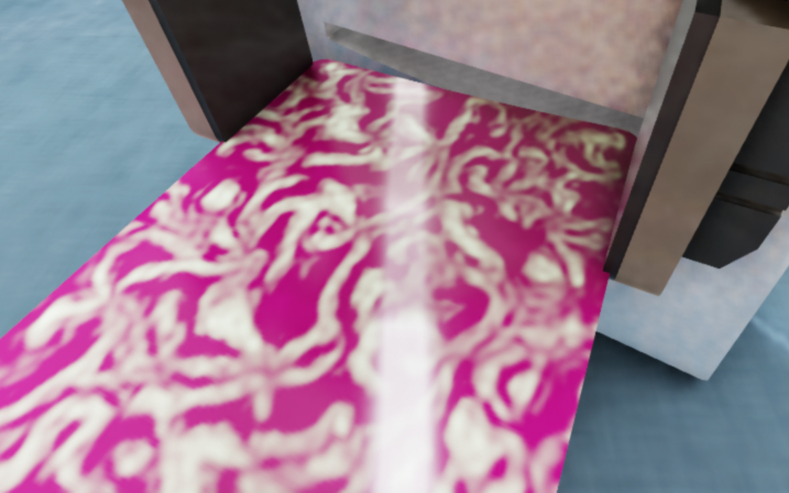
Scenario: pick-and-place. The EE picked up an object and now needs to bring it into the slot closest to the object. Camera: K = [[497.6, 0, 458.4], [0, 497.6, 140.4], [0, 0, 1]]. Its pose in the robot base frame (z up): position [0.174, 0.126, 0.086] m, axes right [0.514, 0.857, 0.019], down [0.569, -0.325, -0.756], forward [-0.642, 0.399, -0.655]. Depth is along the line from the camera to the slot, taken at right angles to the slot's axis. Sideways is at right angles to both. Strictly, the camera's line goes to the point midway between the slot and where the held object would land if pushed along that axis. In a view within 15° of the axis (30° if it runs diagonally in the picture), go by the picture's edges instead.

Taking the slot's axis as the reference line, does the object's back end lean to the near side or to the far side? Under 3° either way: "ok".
ok
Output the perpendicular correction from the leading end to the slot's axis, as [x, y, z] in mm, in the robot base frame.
[0.0, 0.0, -0.1]
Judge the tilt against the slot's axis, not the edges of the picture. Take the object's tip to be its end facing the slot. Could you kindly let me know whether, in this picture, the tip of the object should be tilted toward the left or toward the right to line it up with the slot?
The tip should be tilted toward the right.
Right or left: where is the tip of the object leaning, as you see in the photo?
left
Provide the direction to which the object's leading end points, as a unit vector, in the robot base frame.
[-0.58, 0.81, 0.07]
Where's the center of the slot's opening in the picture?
[472, 83]
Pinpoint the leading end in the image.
[463, 92]
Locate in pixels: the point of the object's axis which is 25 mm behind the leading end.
[388, 204]
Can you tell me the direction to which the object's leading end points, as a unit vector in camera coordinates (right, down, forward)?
[0.40, -0.65, 0.65]
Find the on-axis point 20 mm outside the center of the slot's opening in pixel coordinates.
[406, 152]
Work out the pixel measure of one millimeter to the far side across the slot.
4.4
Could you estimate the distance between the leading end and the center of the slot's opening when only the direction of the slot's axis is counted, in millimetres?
3.3
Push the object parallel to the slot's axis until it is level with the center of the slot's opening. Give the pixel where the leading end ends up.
[472, 82]
